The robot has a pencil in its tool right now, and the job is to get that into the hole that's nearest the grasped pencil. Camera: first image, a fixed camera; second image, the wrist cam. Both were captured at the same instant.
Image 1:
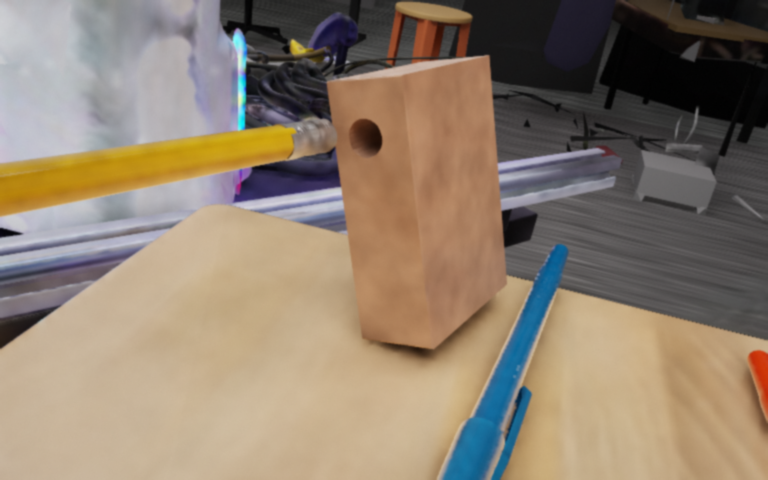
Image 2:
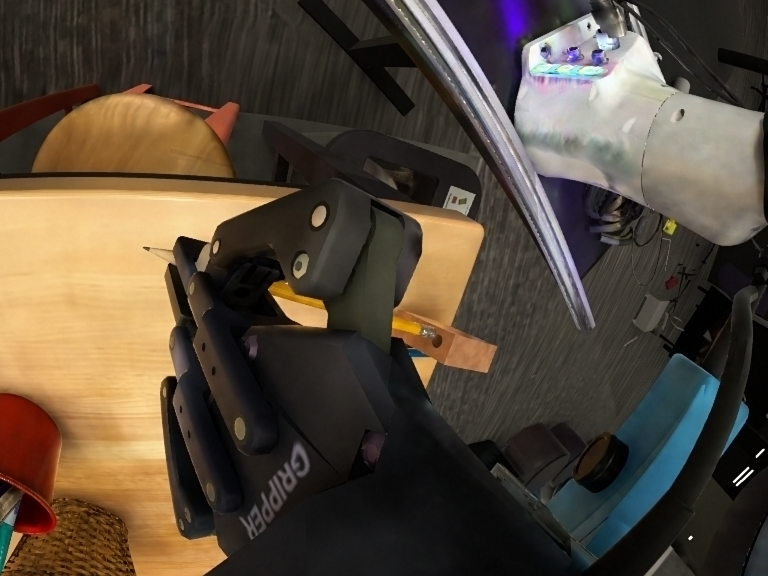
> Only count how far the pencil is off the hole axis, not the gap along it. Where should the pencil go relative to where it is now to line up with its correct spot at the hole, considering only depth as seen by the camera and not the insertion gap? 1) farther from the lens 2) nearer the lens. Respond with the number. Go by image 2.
1
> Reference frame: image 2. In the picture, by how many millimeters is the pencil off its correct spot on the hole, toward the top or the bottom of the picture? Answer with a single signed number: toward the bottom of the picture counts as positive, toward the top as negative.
-4.3 mm
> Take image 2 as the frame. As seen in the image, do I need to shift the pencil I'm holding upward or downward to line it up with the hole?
downward
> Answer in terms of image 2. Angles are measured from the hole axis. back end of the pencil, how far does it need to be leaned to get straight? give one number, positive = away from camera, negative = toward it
+4°
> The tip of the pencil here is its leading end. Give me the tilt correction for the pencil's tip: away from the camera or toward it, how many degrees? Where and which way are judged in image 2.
Toward the camera, 4°
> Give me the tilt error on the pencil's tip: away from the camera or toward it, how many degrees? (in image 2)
Away from the camera, 4°
